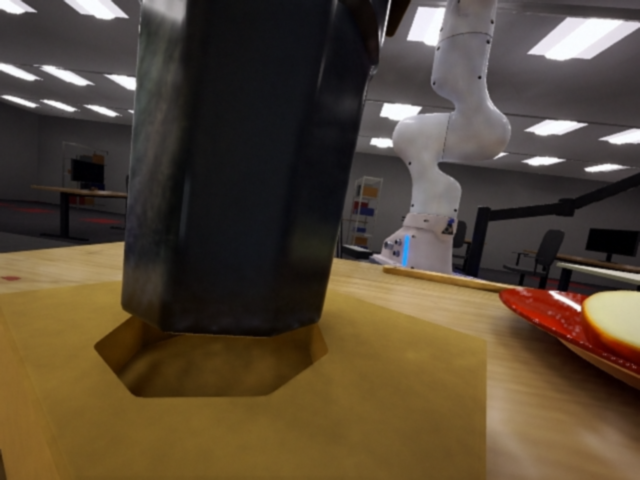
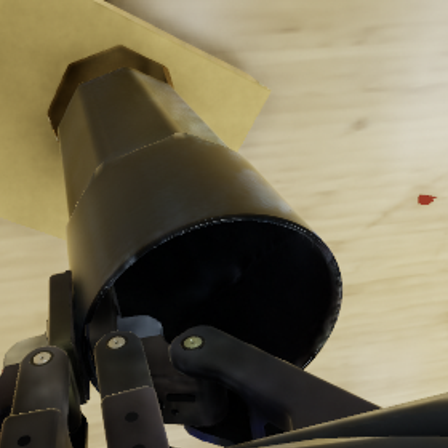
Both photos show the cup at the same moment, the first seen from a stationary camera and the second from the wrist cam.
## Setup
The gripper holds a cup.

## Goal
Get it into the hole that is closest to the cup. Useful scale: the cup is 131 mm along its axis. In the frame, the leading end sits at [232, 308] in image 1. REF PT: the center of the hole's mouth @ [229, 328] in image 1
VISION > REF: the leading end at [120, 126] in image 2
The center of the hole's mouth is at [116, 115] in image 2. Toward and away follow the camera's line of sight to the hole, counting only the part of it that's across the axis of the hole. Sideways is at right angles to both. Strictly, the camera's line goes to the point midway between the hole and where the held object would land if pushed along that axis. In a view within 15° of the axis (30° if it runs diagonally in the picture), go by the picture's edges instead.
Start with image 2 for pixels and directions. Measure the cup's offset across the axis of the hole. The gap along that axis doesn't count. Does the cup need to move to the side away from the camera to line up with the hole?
No
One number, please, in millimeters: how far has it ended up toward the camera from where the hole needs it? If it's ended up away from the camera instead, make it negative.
-3.9 mm
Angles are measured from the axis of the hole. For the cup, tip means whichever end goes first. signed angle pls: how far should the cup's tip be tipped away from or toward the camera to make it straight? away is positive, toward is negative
+8°
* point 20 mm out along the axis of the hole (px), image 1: [236, 260]
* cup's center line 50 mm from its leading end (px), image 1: [255, 149]
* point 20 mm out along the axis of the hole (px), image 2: [124, 129]
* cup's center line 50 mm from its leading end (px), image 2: [148, 185]
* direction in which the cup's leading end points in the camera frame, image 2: [-0.24, -0.58, 0.78]
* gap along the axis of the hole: 4.3 mm
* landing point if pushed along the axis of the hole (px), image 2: [118, 123]
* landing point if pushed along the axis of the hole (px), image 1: [231, 322]
